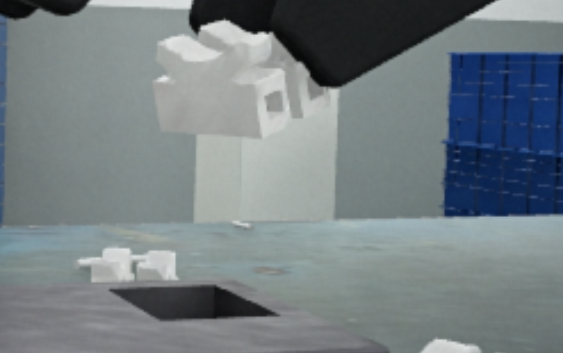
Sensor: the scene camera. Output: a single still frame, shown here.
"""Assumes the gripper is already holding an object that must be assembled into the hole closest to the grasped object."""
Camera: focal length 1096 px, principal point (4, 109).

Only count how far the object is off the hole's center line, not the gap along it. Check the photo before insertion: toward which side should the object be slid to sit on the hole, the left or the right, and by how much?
The left, 7.3 mm
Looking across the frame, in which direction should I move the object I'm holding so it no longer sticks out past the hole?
To the left.
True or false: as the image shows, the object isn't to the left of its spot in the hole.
True
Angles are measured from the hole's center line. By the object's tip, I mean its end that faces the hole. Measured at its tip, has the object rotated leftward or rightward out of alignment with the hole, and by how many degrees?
Rightward, 11°
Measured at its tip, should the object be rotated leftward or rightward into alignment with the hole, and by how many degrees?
Leftward, 11°
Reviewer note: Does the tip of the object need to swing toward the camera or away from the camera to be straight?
The tip needs to swing 11° toward the camera.
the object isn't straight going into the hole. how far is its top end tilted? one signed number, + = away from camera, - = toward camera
-11°
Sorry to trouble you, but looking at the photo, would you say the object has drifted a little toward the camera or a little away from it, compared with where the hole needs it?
away
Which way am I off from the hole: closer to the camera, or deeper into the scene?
Deeper into the scene.
